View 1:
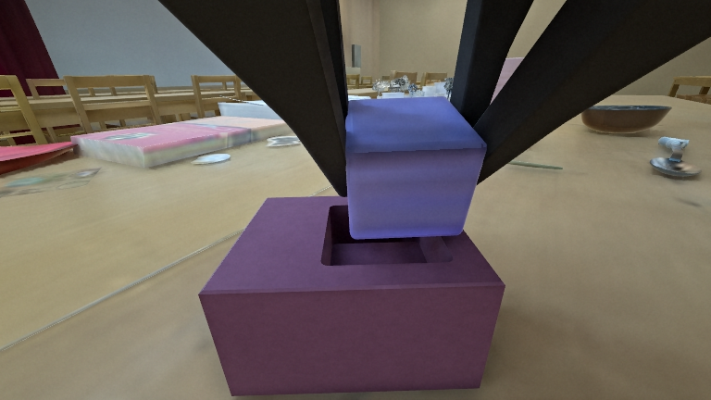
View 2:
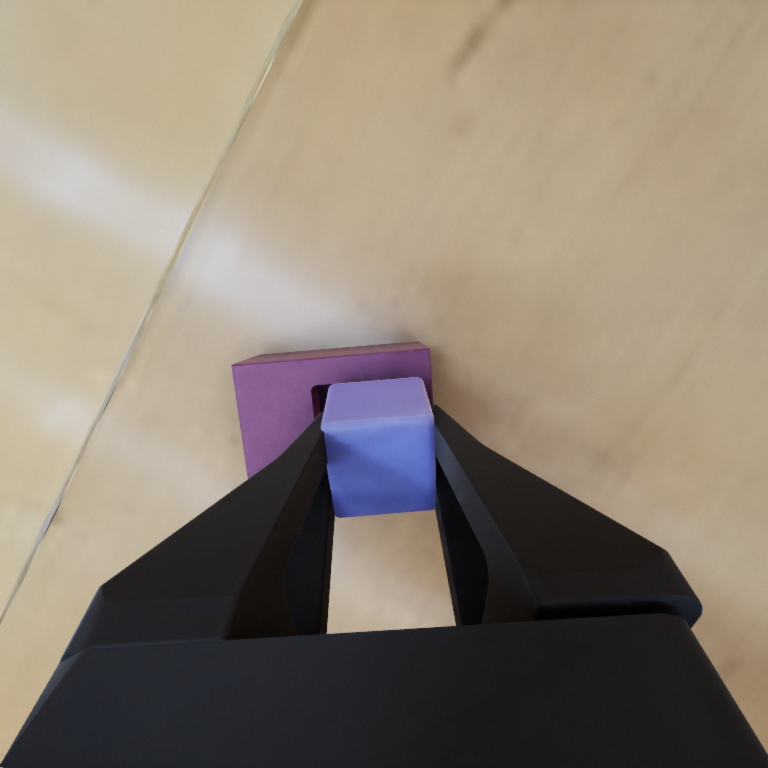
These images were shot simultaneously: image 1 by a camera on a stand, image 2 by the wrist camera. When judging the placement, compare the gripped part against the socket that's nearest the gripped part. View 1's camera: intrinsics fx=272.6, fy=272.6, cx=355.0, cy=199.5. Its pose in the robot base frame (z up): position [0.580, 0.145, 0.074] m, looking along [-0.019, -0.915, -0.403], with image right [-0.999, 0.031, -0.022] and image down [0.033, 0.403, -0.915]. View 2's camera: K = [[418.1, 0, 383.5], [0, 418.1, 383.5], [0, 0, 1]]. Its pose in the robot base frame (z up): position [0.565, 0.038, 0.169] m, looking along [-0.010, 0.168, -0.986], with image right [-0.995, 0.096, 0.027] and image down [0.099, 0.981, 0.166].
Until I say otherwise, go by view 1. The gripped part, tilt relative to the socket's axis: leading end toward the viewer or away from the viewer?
away
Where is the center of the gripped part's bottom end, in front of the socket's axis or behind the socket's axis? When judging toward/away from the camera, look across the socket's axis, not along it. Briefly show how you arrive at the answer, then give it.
View 1: leading end at (397, 202), socket at (380, 228)
View 2: leading end at (379, 422), socket at (363, 431)
Let g be the gap along the axis, d the offset away from view 1's camera, and s the offset to the right in view 1
s ≈ 4.8 mm
In view 1 it looks 7.7 mm out along the axis: 0.87 g + 0.5 d - 0.02 s = 7.7
In view 2 it looks -3.2 mm out along the axis: 0.28 g - 0.96 d - 0.02 s = -3.2
Solving: g = 6.1 mm, d = 5.0 mm
So: behind
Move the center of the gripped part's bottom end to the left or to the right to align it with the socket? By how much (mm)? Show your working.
Leading end at (397, 202), socket at (380, 228)
Gap along the axis ≈ 6.1 mm
Pushed straight in, it lands at (397, 220)
Its miss has a component of 16.2 px to the right
Scale that way ≈ 3.39 px/mm
Offset = 16.2 / 3.39 = 4.8 mm
So: left, 4.8 mm
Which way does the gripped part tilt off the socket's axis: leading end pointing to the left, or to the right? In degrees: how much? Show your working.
Leading end at (397, 202)
20 mm back along its center line: (403, 140)
If it were straight, that would be at (400, 134)
The difference has a component of 1.9 px to the right
At about 3.92 px/mm, that's 1.9 / 3.92 = 0.5 mm
Its rear end leans asin(0.5 / 20) = 1° that way, so its leading end points to the left
So: left, 1 degree
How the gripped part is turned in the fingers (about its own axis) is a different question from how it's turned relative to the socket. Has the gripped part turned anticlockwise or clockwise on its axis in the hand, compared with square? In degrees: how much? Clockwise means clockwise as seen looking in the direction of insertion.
anticlockwise, 1 degree
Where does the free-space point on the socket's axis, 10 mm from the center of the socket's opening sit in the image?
(381, 196)
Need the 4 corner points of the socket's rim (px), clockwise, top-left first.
(329, 205), (421, 203), (455, 262), (319, 266)
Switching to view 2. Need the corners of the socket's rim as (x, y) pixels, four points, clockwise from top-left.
(310, 385), (407, 377), (414, 474), (321, 482)
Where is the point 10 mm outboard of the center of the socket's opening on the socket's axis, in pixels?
(363, 440)
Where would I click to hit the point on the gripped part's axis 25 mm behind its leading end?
(381, 469)
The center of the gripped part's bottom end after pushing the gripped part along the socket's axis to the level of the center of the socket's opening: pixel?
(379, 417)
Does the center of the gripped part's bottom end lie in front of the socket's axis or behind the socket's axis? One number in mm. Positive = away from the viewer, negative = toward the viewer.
-4.7
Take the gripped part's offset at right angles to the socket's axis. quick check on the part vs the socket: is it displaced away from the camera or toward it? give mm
toward the camera, 4.7 mm
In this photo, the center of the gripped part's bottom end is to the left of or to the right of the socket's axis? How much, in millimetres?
right, 5.0 mm
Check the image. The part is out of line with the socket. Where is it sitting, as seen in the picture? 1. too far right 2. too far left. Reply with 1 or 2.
1
